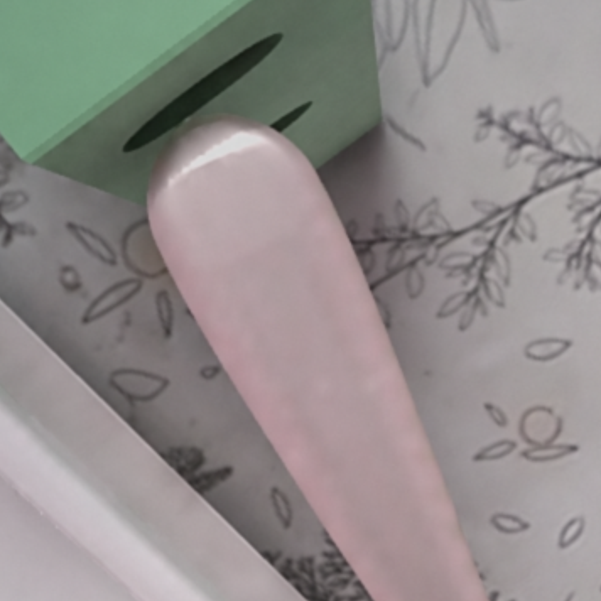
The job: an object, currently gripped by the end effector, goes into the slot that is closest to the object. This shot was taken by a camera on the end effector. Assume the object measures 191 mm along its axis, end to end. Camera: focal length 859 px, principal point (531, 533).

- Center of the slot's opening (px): (202, 93)
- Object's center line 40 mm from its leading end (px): (394, 515)
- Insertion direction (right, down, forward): [-0.56, -0.77, -0.29]
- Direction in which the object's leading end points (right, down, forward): [-0.40, -0.87, -0.29]
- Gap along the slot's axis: 2.1 mm
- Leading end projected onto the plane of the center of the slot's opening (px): (175, 98)
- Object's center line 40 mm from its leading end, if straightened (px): (457, 478)
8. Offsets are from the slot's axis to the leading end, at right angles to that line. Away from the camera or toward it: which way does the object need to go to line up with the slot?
away
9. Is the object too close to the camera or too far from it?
Too close
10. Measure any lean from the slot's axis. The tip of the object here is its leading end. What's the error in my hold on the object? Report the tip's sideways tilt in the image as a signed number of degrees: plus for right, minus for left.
11°
